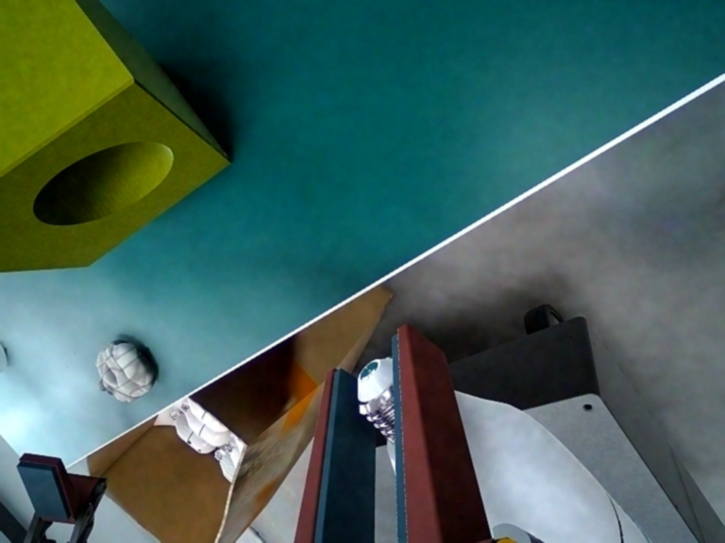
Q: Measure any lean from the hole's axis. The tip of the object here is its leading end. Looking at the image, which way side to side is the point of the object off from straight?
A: Left

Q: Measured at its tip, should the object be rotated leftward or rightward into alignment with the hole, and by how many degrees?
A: Rightward, 7.8°

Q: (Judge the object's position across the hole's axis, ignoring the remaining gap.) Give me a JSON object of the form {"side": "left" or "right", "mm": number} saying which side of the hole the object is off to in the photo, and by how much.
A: {"side": "right", "mm": 29}

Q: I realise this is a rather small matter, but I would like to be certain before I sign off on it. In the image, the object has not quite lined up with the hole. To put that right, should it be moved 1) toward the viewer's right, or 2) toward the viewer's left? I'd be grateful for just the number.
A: 2

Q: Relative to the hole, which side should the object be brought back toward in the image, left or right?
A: Left

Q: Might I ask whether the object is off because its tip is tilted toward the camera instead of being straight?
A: Yes
